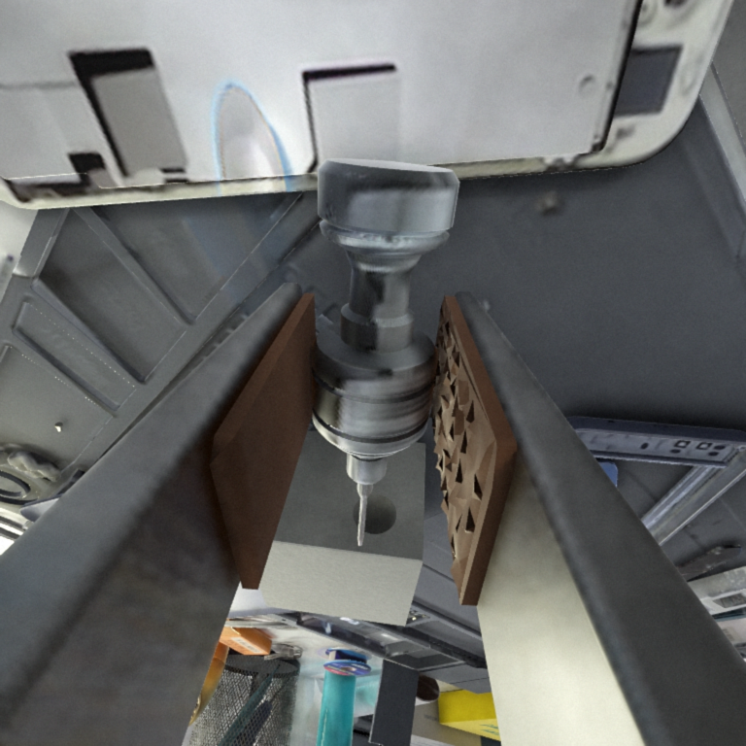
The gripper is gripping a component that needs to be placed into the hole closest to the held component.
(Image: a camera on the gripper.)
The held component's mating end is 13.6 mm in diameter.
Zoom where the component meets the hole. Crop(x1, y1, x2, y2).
crop(170, 360, 530, 720)
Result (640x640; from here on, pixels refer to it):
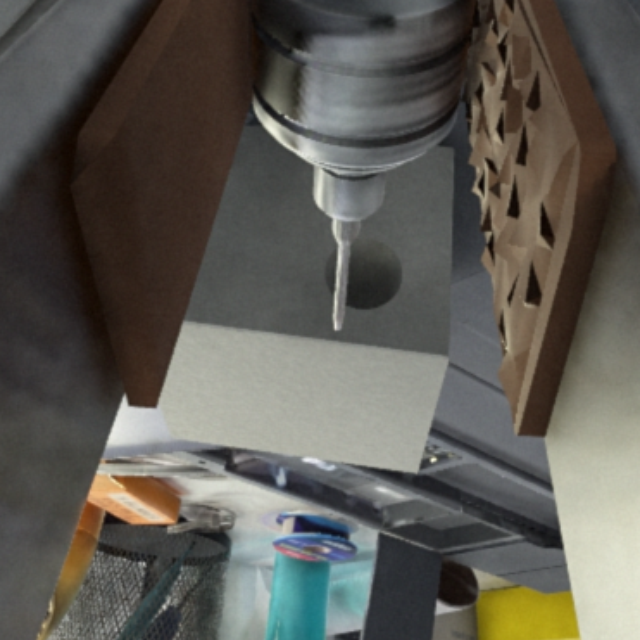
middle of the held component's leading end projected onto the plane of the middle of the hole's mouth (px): [336, 370]
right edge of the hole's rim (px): [402, 275]
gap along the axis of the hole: 15 mm
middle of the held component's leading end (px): [337, 328]
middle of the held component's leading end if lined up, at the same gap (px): [367, 227]
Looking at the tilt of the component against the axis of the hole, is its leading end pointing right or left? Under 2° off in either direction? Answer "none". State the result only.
none
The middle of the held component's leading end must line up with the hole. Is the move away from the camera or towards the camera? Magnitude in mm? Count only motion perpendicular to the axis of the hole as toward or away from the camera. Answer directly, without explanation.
18 mm away
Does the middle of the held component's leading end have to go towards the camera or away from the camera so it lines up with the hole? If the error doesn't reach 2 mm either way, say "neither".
away
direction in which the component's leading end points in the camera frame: [-0.07, 0.86, 0.50]
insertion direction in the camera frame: [-0.04, 0.74, 0.67]
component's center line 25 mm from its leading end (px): [347, 207]
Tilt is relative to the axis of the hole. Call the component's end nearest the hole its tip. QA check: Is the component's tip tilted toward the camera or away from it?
The tip is tilted 12° toward the camera.
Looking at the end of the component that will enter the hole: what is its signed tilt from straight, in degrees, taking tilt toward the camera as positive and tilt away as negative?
12°
